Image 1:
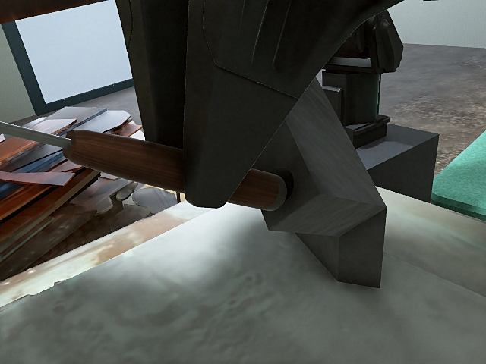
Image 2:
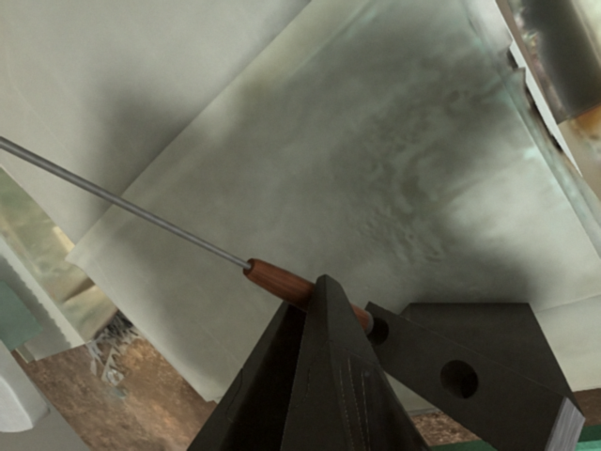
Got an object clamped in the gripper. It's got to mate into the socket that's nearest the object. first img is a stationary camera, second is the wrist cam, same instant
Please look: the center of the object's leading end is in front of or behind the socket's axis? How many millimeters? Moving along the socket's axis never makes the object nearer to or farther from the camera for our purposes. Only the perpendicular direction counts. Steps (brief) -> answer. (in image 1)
Image 1: leading end at (275,193), socket at (278,185)
Image 2: leading end at (364,324), socket at (376,331)
Let g be the gap along the axis, d the offset away from image 1's camera, and s the offset downward in image 1
s ≈ 3.0 mm
In image 1 it looks 0.6 mm out along the axis: 0.65 g + 0.76 d - 0.01 s = 0.6
In image 2 it looks 5.8 mm out along the axis: 0.55 g - 0.54 d + 0.64 s = 5.8
Solving: g = 4.3 mm, d = -2.8 mm
=> In front, 2.8 mm
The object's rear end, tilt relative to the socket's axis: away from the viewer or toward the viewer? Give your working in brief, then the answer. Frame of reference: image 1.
If it were straight, the object would be seen about 41° from end-on
It's seen about 39° from end-on
Its rear end leans 41 - 39 = 2° toward the viewer, so its leading end points away from the viewer
=> Toward
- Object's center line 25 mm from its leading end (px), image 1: (221,180)
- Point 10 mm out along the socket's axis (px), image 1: (259,181)
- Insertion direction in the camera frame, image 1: [0.70, 0.14, 0.70]
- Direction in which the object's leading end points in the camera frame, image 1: [0.67, 0.17, 0.72]
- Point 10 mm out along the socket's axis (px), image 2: (364,324)
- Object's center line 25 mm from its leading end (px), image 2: (331,308)
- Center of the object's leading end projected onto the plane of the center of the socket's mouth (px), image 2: (369,327)
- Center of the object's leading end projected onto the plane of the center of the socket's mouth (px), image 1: (283,195)
